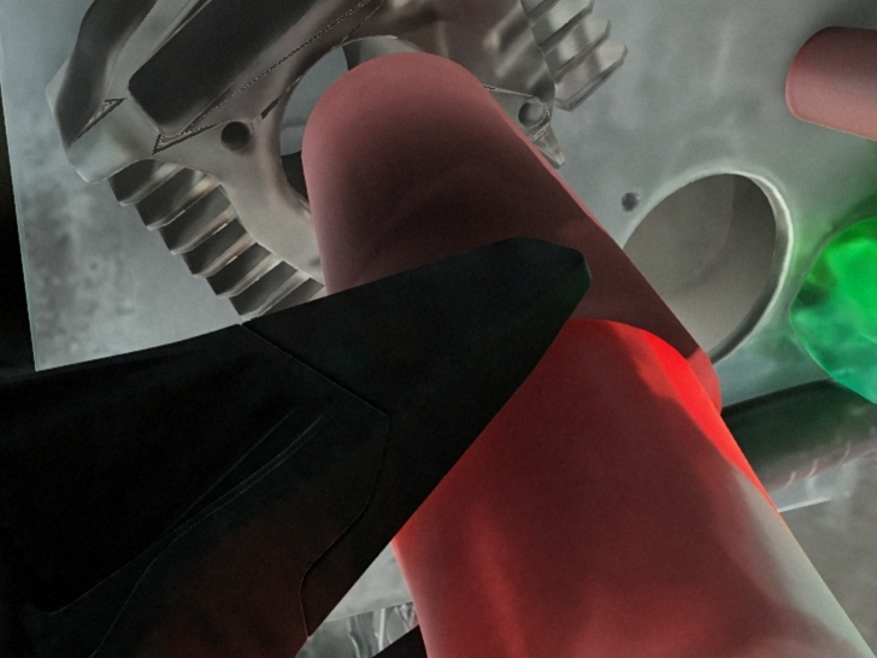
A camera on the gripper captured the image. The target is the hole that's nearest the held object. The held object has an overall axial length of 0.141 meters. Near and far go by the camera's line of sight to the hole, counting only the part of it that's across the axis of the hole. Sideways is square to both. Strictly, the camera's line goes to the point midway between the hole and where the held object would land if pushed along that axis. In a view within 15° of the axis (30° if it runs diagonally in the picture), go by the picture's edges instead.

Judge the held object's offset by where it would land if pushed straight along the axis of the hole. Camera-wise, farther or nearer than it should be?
Farther
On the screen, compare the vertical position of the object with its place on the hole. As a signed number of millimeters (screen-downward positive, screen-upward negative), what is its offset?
-0.7 mm
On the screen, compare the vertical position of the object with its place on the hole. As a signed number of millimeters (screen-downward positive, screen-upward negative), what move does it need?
+0.7 mm
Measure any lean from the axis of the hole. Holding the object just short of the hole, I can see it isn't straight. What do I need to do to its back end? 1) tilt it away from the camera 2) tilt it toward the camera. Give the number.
1
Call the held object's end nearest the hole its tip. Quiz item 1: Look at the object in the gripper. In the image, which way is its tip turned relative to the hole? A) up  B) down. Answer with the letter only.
A
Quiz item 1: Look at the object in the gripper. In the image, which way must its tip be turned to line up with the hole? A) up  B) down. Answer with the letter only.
B
